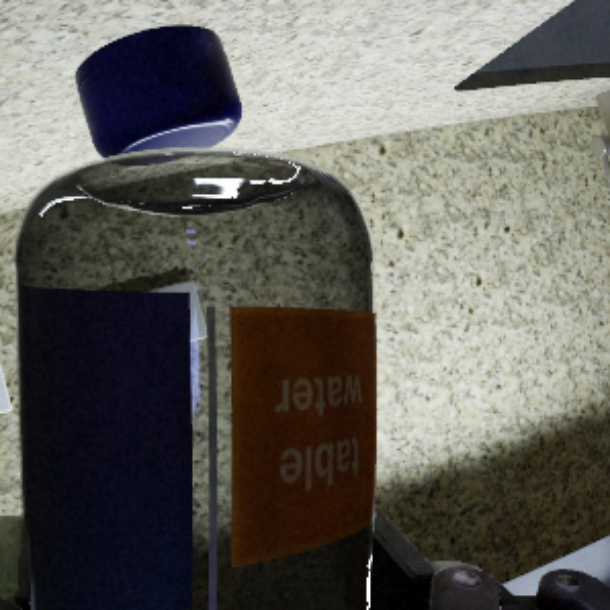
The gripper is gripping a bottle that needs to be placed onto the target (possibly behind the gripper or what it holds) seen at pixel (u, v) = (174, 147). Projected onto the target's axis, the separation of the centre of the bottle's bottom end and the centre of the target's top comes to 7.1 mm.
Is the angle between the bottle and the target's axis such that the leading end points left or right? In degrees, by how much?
Right, 14 degrees
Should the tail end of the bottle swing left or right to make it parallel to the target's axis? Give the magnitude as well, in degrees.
Right, 14 degrees
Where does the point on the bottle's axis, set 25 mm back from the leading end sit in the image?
(195, 304)
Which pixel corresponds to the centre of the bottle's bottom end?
(192, 178)
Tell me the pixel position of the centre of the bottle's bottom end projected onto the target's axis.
(183, 180)
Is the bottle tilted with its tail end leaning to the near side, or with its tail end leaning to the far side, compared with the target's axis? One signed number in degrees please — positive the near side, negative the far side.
0
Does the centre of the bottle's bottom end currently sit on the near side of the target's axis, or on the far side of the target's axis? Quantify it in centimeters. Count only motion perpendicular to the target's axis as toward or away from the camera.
0.00 cm
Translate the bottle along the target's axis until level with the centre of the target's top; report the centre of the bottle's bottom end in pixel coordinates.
(182, 144)
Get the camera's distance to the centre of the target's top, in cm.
15.7 cm
